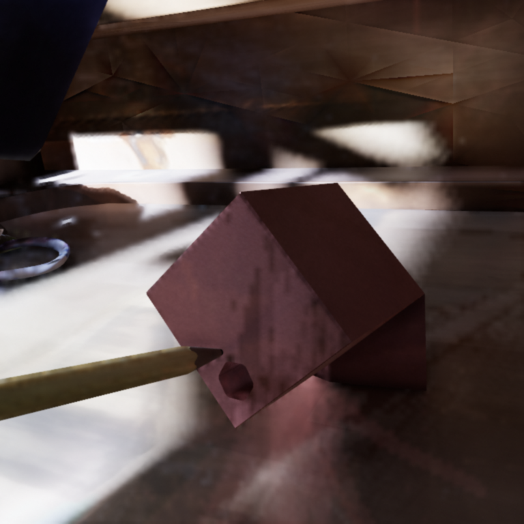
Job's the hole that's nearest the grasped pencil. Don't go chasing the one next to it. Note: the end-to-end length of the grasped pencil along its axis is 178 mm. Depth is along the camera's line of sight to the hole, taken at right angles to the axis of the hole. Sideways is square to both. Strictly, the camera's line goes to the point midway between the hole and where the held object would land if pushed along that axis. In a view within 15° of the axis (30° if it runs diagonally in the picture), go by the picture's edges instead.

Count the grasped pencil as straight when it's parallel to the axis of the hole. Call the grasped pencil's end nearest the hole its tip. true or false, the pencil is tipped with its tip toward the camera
false
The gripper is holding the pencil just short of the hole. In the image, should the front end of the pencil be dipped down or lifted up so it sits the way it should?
up
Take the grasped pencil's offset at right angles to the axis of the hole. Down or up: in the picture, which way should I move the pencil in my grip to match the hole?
down
